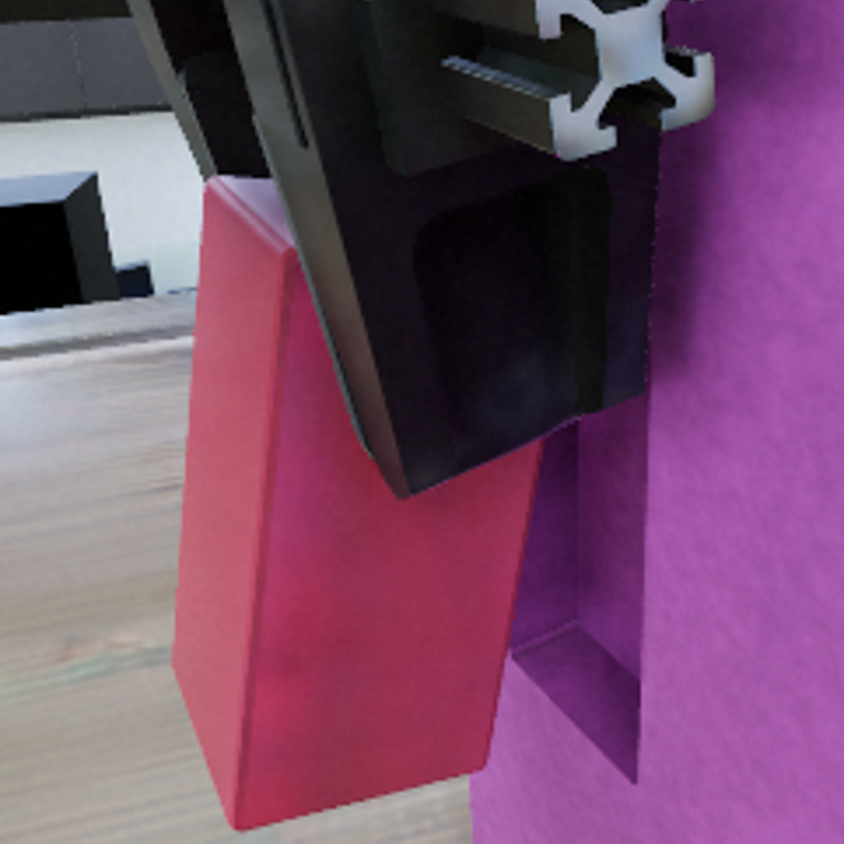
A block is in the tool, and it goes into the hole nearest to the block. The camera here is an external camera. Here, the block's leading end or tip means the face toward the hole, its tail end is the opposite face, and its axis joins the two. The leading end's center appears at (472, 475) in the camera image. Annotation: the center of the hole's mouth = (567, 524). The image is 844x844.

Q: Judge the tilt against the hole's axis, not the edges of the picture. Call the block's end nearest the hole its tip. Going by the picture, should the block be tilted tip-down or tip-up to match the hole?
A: tip-up

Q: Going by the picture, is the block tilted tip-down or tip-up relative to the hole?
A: tip-down

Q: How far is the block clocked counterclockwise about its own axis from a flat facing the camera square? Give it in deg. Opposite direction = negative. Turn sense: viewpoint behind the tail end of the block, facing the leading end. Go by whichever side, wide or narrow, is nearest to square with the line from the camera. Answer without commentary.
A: -28

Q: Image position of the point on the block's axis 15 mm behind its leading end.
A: (348, 486)

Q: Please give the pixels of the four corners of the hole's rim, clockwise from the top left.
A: (496, 254), (652, 334), (637, 789), (509, 656)

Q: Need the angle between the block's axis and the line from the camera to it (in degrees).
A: 63

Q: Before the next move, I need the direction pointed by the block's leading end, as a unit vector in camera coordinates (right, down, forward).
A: [0.85, -0.02, 0.53]

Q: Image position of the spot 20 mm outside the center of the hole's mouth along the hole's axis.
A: (422, 582)

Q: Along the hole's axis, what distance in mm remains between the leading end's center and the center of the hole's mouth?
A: 11.1 mm

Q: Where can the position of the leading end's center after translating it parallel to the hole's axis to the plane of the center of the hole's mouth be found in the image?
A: (551, 447)

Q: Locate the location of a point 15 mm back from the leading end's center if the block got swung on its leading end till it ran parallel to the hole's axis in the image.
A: (352, 517)

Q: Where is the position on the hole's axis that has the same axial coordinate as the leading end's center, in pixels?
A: (490, 555)
